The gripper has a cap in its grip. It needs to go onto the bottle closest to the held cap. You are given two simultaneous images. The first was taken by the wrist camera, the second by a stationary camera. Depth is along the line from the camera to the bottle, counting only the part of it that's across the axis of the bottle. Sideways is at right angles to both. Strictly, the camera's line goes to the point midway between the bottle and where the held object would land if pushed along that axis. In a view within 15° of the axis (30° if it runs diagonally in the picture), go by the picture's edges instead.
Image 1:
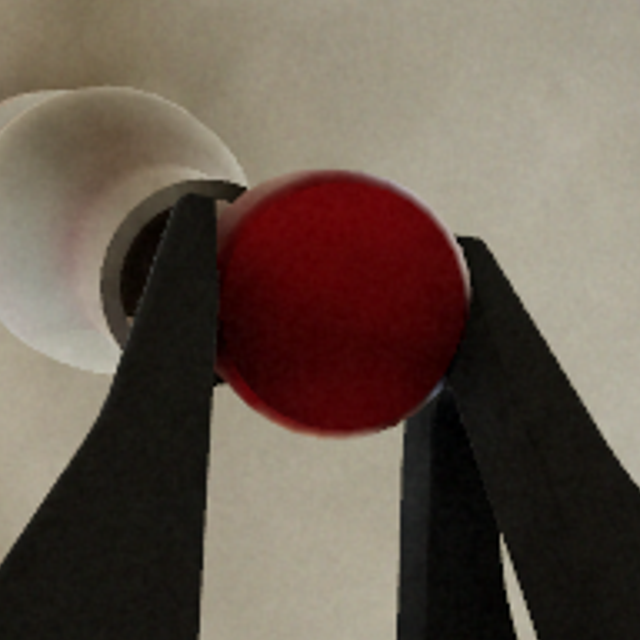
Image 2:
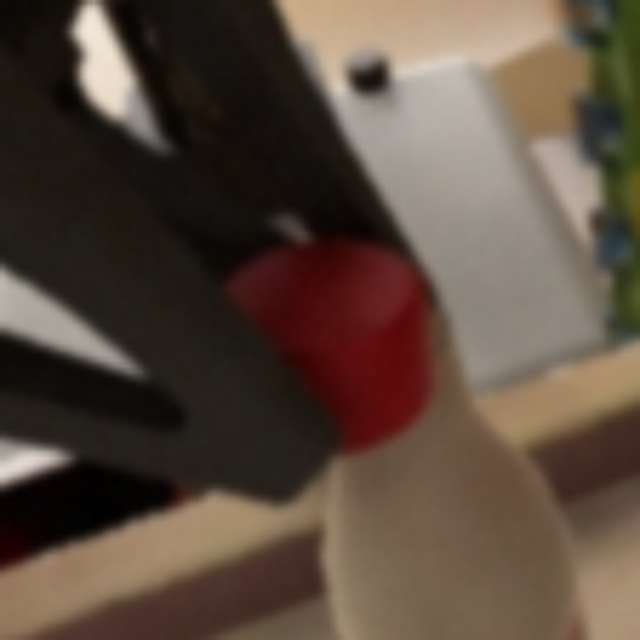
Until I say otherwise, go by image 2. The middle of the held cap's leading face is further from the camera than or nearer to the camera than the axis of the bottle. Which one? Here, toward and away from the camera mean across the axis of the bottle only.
Nearer
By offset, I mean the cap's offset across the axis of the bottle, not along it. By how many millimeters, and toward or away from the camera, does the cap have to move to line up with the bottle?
8.7 mm away from the camera.
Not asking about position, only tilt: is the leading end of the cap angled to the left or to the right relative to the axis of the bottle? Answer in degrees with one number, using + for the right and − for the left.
-8
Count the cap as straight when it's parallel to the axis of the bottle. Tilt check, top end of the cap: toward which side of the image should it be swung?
Left
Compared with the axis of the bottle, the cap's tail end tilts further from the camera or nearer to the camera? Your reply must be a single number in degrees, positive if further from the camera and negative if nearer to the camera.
6
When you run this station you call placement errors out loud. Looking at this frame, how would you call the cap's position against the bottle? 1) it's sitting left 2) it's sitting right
1
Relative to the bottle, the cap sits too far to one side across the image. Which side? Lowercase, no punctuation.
left
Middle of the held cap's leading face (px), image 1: (315, 295)
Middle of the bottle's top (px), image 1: (204, 284)
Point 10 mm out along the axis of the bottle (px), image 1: (231, 299)
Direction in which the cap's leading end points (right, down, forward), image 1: [-0.17, 0.01, 0.99]
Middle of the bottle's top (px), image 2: (371, 341)
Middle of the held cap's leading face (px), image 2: (335, 387)
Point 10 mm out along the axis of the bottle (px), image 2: (352, 286)
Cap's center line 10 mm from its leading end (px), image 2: (322, 322)
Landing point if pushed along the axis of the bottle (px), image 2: (342, 403)
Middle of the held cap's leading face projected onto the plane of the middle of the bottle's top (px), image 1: (305, 290)
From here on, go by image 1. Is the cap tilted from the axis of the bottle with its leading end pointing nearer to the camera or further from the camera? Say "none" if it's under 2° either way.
Further
